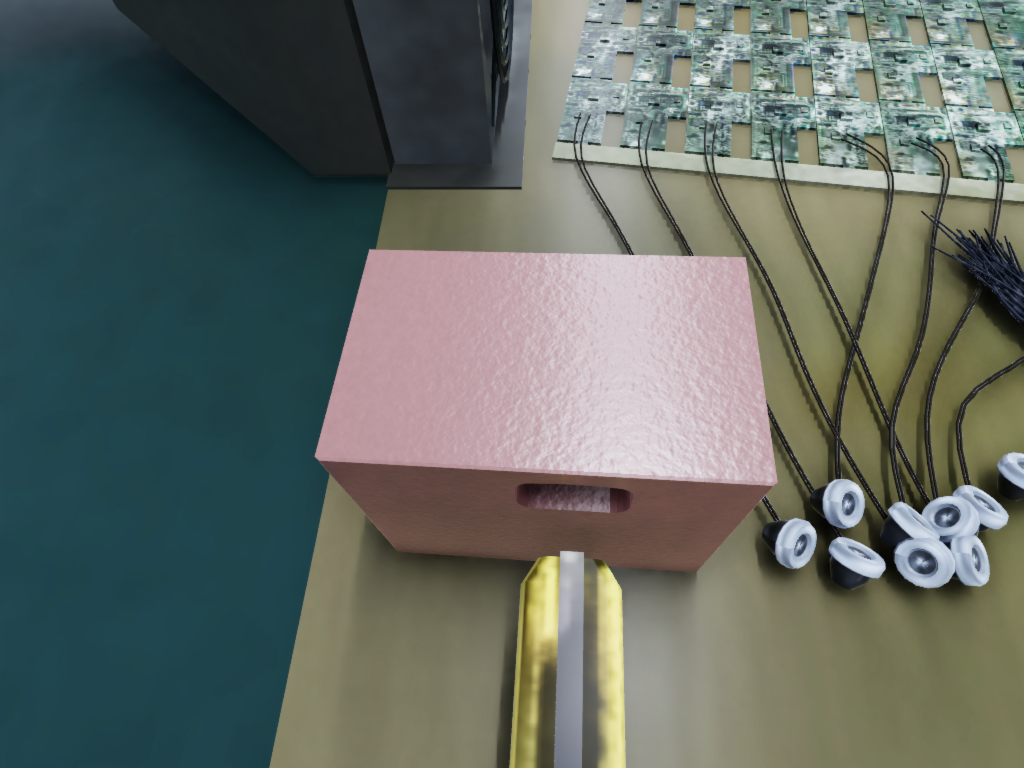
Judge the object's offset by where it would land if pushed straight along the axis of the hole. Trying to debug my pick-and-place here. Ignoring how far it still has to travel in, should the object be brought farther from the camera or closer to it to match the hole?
Closer
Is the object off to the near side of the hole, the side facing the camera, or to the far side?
far
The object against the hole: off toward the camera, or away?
away
